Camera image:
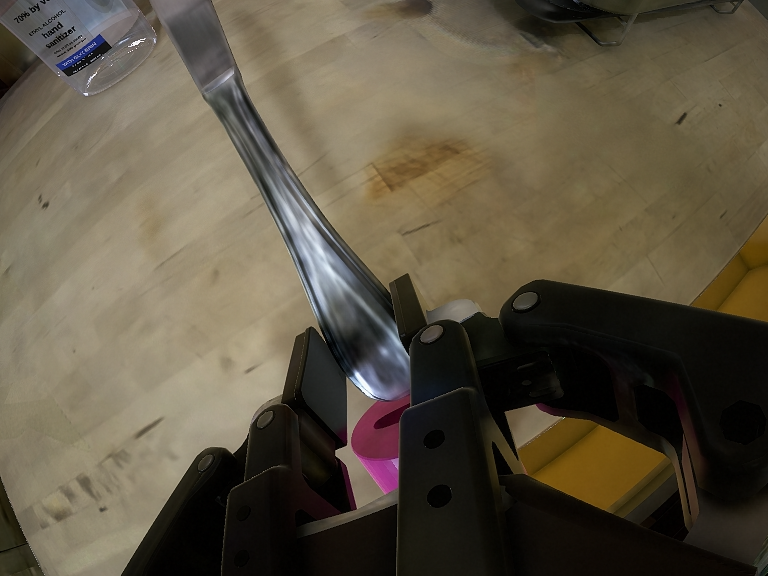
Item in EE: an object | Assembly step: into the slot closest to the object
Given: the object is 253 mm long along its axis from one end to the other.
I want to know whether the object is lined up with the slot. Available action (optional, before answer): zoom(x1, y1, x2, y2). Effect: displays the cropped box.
zoom(110, 10, 560, 460)
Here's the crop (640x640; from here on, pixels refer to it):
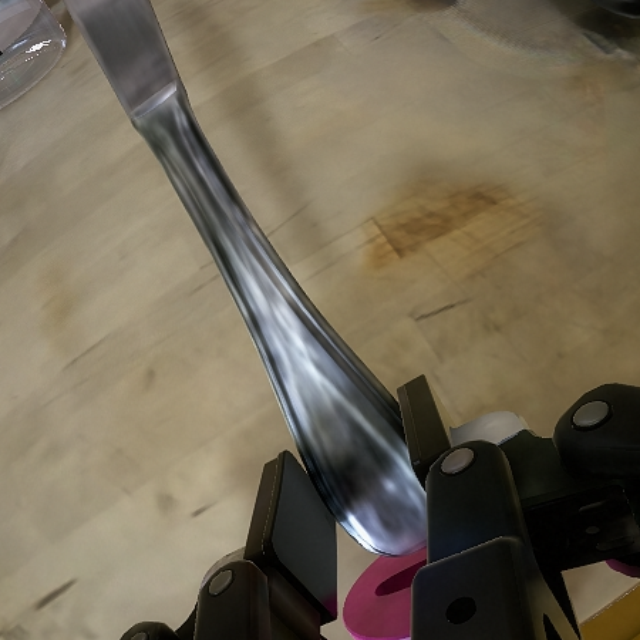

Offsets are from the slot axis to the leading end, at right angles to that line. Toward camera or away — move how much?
6.1 mm away from the camera.

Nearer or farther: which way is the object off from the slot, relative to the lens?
Nearer

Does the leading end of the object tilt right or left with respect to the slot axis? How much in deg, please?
Right, 1°
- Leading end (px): [422, 549]
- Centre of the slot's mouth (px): [430, 567]
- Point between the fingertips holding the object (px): [364, 453]
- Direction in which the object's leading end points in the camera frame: [0.50, 0.85, 0.15]
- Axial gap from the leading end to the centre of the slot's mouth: 8.2 mm
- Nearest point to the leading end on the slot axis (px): [415, 541]
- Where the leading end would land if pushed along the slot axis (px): [438, 575]
